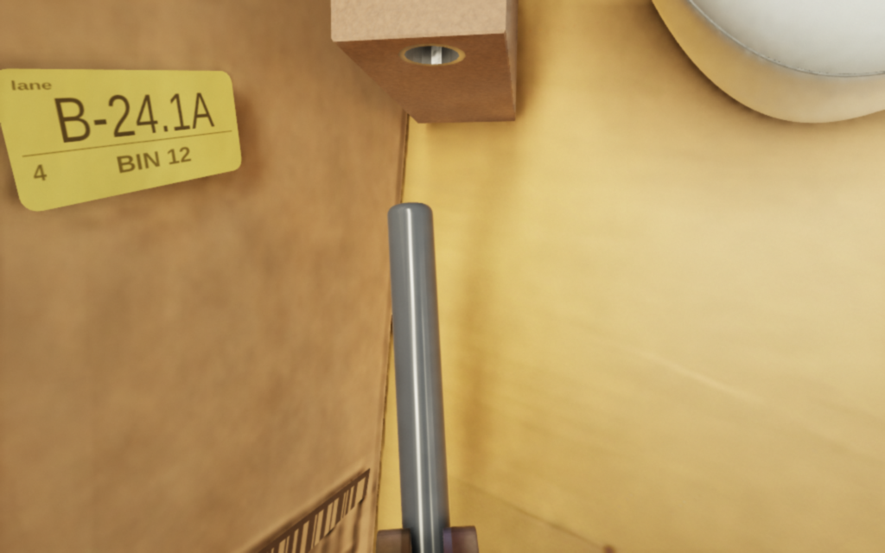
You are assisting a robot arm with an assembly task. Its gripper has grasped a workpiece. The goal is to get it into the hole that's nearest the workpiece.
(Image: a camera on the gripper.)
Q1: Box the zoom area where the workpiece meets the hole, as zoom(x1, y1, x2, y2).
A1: zoom(150, 0, 630, 480)
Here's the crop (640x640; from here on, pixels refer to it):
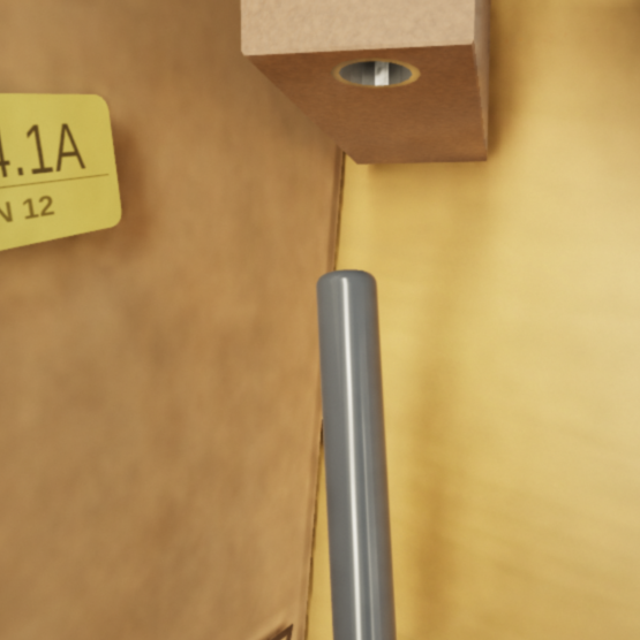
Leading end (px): (346, 274)
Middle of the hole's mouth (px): (375, 74)
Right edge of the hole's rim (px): (412, 74)
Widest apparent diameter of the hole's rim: 72 px
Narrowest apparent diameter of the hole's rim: 24 px
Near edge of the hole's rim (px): (376, 61)
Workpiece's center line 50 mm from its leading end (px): (361, 559)
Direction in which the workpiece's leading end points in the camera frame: [-0.06, -0.99, 0.10]
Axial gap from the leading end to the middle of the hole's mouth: 33 mm
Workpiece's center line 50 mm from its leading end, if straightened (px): (345, 545)
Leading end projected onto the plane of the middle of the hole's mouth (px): (346, 86)

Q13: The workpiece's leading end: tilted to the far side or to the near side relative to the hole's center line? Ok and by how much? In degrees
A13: Far side, 11°

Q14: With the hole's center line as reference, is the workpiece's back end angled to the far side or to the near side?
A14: Near side

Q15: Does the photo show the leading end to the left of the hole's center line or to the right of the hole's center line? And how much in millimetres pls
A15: Left, 5 mm

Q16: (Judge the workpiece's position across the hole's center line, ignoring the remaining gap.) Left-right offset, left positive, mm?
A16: 5 mm

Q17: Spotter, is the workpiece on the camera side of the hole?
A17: No

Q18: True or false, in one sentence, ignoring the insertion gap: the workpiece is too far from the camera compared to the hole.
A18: True, it is too far from the camera.

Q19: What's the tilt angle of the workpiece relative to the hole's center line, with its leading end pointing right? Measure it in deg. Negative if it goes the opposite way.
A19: -3
